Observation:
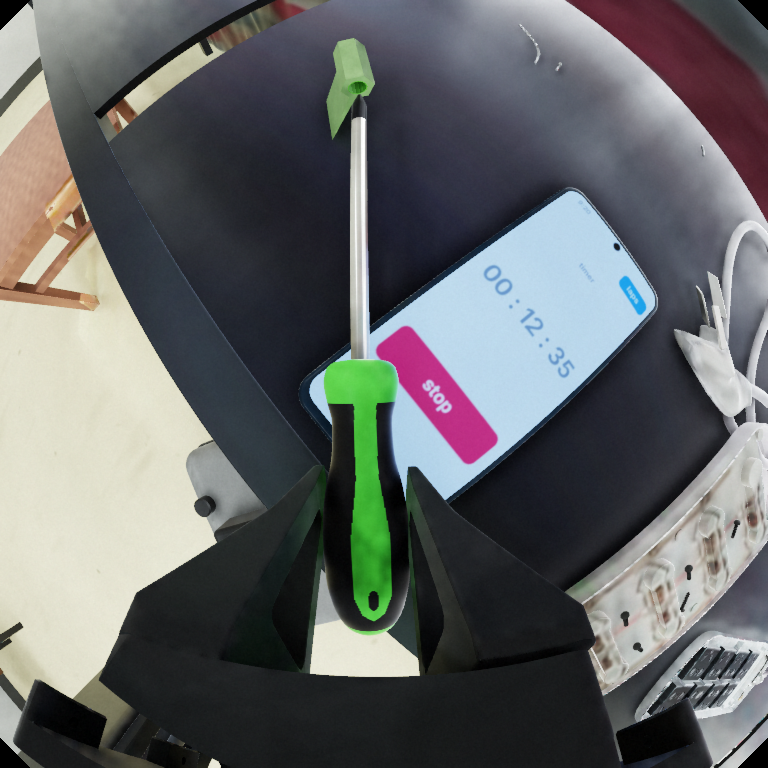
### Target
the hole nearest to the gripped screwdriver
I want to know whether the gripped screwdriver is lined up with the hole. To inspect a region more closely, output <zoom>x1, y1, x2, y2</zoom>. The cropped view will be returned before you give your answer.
<zoom>330, 50, 430, 150</zoom>
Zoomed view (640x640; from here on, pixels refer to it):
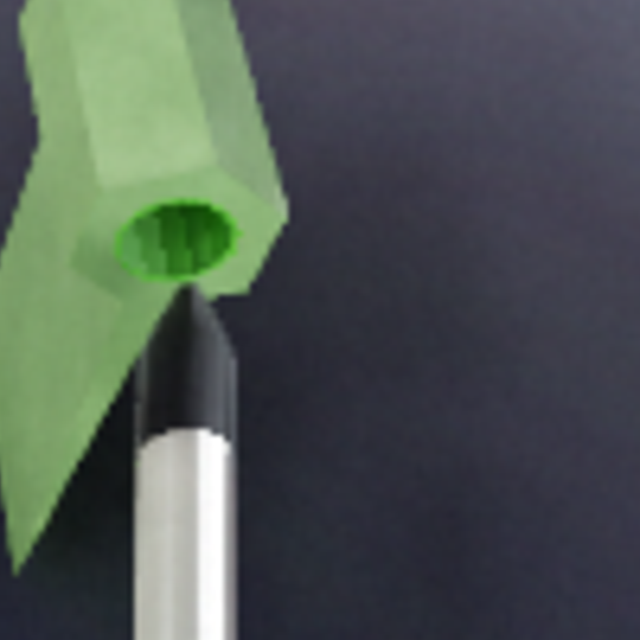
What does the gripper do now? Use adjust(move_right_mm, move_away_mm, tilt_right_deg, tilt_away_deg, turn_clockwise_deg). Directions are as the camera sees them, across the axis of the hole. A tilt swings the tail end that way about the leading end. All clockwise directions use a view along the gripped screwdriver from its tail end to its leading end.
adjust(-0.1, 2.3, 8, 1, 0)
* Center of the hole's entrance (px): (176, 240)
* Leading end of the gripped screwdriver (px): (188, 289)
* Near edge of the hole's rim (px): (168, 203)
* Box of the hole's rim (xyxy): [120, 202, 232, 278]
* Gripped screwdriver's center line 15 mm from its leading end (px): (186, 449)
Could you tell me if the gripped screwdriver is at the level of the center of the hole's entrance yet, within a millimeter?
No
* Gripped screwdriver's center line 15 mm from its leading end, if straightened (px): (224, 447)
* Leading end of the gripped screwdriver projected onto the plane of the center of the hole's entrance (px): (172, 217)
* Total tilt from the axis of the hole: 8.5°
